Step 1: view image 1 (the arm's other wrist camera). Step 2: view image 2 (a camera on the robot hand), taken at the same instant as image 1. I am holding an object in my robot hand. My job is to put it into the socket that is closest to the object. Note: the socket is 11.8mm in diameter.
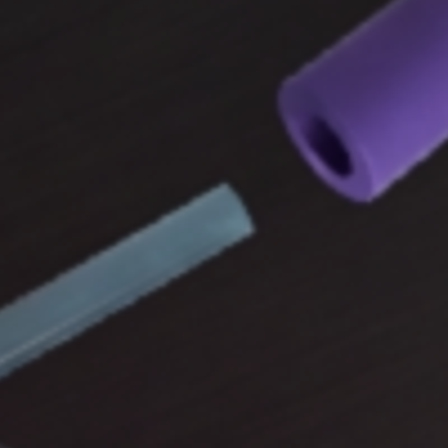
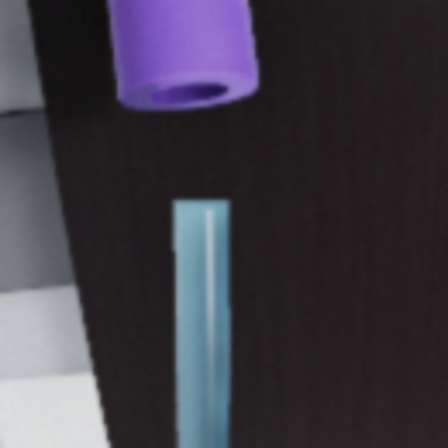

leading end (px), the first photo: (236, 208)
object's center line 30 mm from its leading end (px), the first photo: (44, 318)
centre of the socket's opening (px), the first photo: (324, 143)
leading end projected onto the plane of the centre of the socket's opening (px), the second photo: (189, 94)
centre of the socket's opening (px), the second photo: (188, 93)
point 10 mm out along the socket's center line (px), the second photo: (196, 161)
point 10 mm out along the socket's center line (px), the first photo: (270, 185)
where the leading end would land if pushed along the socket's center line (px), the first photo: (322, 142)
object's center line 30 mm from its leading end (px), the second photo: (203, 405)
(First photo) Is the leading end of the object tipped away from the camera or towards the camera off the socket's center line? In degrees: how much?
0 deg
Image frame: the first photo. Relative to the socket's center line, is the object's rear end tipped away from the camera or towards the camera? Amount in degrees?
0 deg
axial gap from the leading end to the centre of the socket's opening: 15.7 mm
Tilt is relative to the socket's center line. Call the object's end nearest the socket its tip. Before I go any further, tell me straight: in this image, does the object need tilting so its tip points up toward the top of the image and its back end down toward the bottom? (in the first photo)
Yes
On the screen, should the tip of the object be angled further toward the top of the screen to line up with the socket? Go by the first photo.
Yes
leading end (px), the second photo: (201, 201)
